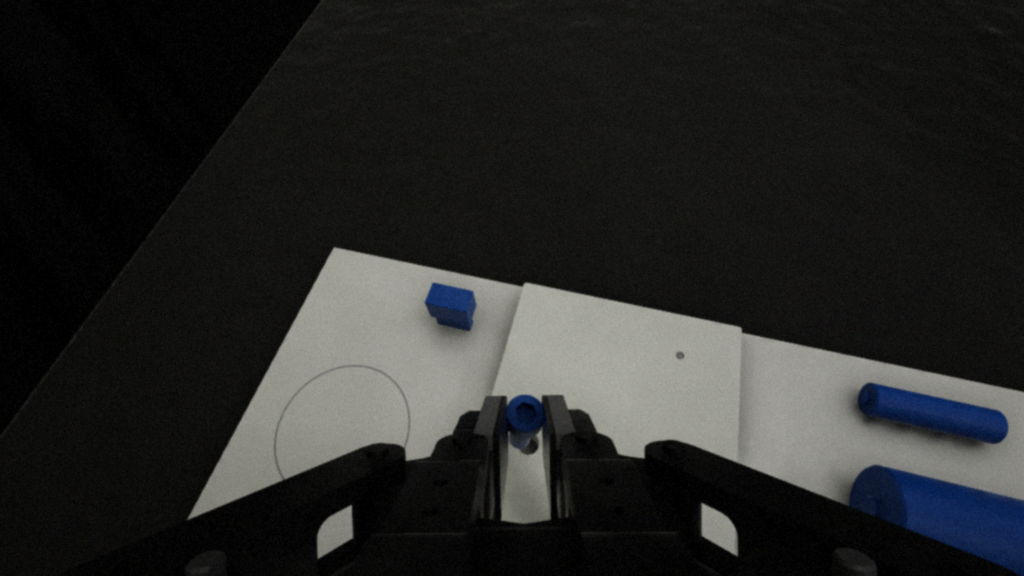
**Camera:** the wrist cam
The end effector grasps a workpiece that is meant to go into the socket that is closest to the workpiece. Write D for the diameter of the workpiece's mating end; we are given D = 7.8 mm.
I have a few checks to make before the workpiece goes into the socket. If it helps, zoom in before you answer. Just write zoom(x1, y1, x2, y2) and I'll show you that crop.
zoom(470, 370, 570, 470)
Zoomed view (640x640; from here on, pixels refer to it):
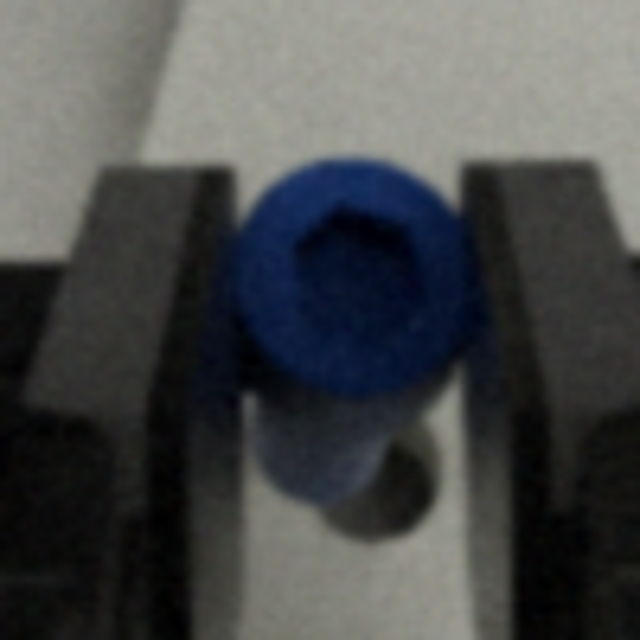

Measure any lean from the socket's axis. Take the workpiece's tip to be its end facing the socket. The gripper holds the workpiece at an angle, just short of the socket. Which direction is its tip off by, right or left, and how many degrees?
Left, 6 degrees

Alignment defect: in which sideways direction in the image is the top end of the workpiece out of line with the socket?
Right

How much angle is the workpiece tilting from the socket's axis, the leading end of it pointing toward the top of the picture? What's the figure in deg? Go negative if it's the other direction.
-5

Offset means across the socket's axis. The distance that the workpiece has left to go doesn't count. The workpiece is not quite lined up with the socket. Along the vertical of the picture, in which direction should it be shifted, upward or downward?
Upward

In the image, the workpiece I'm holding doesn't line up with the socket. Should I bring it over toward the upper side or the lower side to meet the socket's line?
upper

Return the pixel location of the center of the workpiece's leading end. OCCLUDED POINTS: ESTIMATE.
[315, 437]

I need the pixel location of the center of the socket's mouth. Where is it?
[371, 469]

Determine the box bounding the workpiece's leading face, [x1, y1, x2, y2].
[247, 369, 384, 507]

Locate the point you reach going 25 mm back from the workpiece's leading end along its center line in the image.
[353, 284]

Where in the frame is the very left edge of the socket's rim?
[303, 470]

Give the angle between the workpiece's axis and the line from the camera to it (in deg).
17 degrees

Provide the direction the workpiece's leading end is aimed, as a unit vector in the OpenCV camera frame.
[-0.06, 0.57, 0.82]

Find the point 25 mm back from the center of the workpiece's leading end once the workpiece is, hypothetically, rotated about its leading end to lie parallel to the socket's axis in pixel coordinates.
[301, 331]

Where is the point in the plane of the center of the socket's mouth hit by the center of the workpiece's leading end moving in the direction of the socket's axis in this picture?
[327, 524]
